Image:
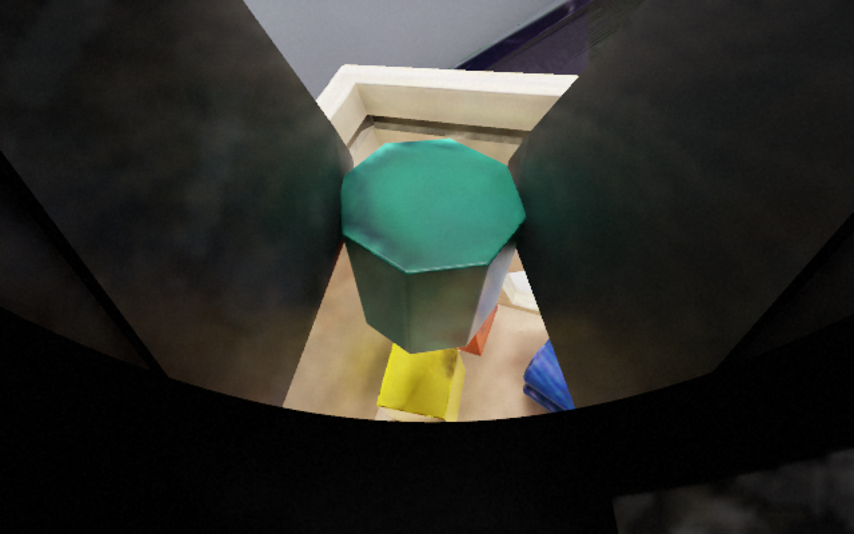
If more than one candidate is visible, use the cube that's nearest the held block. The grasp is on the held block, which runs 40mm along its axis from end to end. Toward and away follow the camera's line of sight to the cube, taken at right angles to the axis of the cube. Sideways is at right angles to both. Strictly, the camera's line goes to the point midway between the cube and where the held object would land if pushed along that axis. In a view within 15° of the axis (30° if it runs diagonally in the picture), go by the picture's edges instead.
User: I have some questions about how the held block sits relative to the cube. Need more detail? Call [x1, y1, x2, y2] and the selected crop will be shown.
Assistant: [220, 124, 630, 534]
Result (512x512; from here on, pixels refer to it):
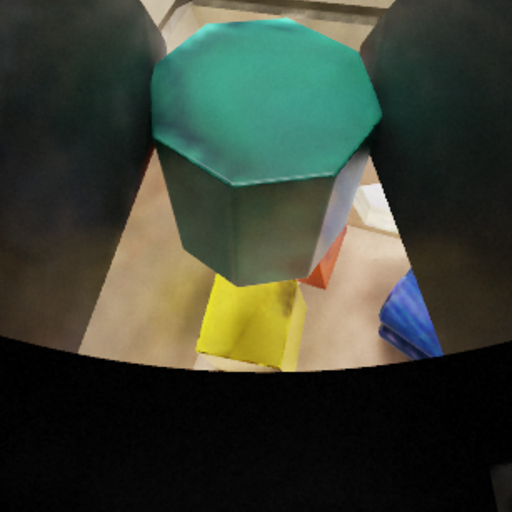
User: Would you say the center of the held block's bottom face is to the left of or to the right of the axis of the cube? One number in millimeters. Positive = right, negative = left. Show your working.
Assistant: Leading end at (259,209), cube at (246,315)
Gap along the axis ≈ 59.3 mm
Pushed straight on, it lands at (294,293)
Its miss has a component of 52.3 px right
Scale that way ≈ 2.99 px/mm
Offset = 52.3 / 2.99 = 17.5 mm
So: 17.5
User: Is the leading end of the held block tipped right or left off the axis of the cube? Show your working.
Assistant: Leading end at (259,209)
30 mm back along its center line: (262,127)
If it were straight, that would be at (227,132)
The difference has a component of 32.2 px right
At about 5.38 px/mm, that's 32.2 / 5.38 = 6.0 mm
Its top leans asin(6.0 / 30) = 12° that way, so its leading end points left
So: Left
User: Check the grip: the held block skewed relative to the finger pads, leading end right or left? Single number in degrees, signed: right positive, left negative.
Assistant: 0
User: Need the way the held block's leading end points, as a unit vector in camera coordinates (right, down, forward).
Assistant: [-0.02, 0.56, 0.83]
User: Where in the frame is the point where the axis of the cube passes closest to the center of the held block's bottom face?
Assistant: (190,239)
